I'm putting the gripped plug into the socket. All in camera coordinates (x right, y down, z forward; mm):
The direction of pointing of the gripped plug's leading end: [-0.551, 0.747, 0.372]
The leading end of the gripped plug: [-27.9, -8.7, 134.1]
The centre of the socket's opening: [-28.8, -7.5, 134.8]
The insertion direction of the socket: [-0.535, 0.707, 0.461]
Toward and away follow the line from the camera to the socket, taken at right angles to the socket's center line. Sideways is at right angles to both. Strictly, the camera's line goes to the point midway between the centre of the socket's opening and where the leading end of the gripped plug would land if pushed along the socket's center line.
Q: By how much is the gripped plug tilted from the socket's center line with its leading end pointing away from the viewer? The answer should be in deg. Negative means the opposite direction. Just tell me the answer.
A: -6
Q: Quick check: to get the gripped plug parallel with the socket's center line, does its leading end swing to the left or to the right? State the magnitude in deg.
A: right, 1 deg
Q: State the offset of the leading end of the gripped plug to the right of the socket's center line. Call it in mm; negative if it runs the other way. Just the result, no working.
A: 0.1
